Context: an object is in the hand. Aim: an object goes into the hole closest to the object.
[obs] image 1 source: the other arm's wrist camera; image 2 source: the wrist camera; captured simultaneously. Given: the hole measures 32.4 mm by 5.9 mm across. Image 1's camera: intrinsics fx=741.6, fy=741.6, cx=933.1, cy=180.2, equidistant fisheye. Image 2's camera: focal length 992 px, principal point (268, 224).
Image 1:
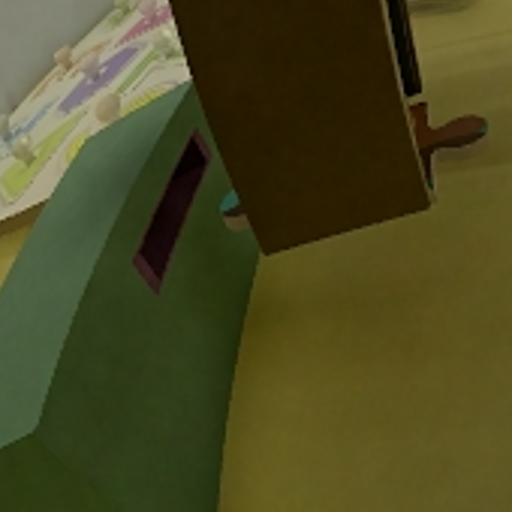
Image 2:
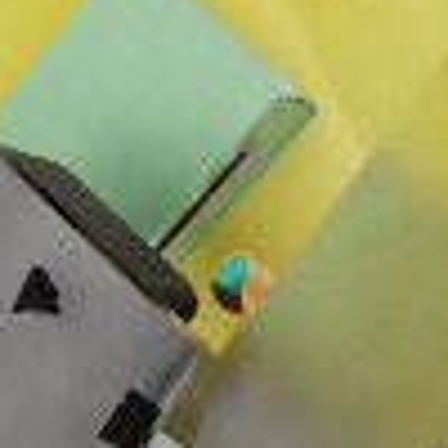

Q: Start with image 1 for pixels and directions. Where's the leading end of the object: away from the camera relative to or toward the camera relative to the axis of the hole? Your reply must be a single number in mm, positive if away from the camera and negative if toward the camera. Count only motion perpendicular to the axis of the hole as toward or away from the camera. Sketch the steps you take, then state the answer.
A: Image 1: leading end at (223, 212), hole at (176, 202)
Image 2: leading end at (218, 266), hole at (178, 227)
Let g be the gap along the axis, d the offset away from image 1's camera, and s the offset downward in image 1
s ≈ 5.0 mm
In image 1 it looks 7.4 mm out along the axis: 0.83 g + 0.55 d - 0.01 s = 7.4
In image 2 it looks -0.1 mm across the axis (down is positive): -0.98 d + 0.19 s = -0.1
Solving: g = 8.3 mm, d = 1.1 mm
So: 1.1
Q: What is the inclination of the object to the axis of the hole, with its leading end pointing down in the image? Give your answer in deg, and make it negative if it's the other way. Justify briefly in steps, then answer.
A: Leading end at (223, 212)
50 mm back along its center line: (489, 130)
If it were straight, that would be at (478, 102)
The difference has a component of 32.2 px down in the image
At about 6.29 px/mm, that's 32.2 / 6.29 = 5.1 mm
Its rear end leans asin(5.1 / 50) = 6° that way, so its leading end points up in the image
So: -6
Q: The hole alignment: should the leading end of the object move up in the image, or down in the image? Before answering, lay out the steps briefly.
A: Leading end at (223, 212), hole at (176, 202)
Gap along the axis ≈ 8.3 mm
Pushed straight in, it lands at (189, 229)
Its miss has a component of 30.4 px down in the image
Scale that way ≈ 6.15 px/mm
Offset = 30.4 / 6.15 = 4.9 mm
So: up
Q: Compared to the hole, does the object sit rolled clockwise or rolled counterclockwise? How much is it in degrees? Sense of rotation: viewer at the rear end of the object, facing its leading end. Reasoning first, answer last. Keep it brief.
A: Across its leading end, its midline runs from (220, 206) to (226, 218)
Matched to the hole, that would run from (220, 206) to (226, 218)
So it's rolled about 0°
So: 0°
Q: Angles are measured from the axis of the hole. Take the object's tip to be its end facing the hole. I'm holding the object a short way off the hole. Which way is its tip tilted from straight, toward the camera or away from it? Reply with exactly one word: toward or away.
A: toward
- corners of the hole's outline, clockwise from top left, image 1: (192, 136), (207, 162), (160, 281), (139, 252)
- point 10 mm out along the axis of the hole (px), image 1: (217, 181)
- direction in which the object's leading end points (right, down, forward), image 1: [-0.81, 0.26, -0.52]
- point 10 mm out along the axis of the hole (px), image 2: (222, 270)
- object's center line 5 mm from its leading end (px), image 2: (243, 284)
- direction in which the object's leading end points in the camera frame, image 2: [-0.80, -0.60, 0.00]
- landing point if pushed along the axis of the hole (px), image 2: (183, 231)
